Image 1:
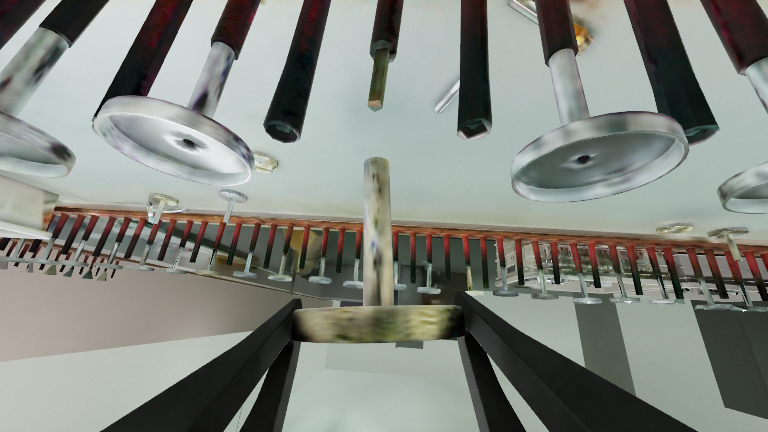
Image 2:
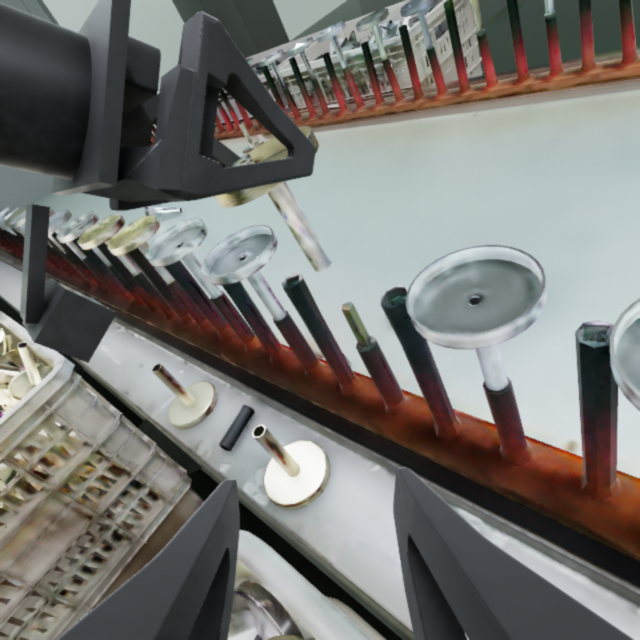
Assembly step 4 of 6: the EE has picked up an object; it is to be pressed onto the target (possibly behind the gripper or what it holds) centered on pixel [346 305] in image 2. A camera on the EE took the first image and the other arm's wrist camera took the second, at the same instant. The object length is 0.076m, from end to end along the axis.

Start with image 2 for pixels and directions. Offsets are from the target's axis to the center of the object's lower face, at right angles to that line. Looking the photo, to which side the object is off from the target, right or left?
Left
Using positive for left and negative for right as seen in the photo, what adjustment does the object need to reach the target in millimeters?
-1.7 mm
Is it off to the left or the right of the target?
left
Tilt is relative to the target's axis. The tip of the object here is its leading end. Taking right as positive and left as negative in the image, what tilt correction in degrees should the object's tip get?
-3°
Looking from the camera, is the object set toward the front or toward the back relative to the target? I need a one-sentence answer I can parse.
It is set toward the back.
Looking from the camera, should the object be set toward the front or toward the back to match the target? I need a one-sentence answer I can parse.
It should be set toward the front.
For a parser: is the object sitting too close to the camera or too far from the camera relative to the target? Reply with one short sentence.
It is too far from the camera.
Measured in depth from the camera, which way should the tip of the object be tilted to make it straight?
Away from the camera
